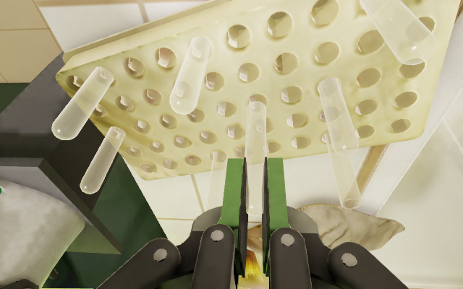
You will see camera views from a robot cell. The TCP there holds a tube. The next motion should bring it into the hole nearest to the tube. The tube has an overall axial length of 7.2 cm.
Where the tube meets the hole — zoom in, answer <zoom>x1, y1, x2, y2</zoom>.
<zoom>190, 60, 290, 160</zoom>
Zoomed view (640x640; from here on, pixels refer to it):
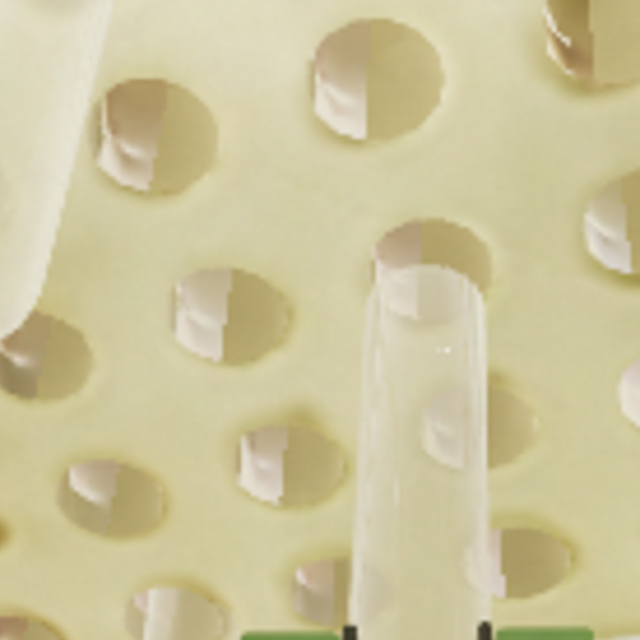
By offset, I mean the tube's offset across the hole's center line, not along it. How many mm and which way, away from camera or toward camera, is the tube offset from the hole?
1.9 mm away from the camera.
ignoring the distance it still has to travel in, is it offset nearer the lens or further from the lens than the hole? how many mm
further from the lens, 1.9 mm
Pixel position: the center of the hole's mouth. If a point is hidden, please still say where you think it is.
(429, 270)
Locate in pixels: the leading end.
(425, 308)
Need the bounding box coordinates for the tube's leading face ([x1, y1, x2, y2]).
[366, 261, 483, 353]
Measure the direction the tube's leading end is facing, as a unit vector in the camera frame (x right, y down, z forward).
[0.07, -0.74, 0.67]
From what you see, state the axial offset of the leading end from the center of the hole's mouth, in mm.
3.4
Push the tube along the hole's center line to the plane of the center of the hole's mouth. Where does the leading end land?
(425, 286)
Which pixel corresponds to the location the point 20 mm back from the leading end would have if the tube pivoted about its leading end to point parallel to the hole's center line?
(422, 453)
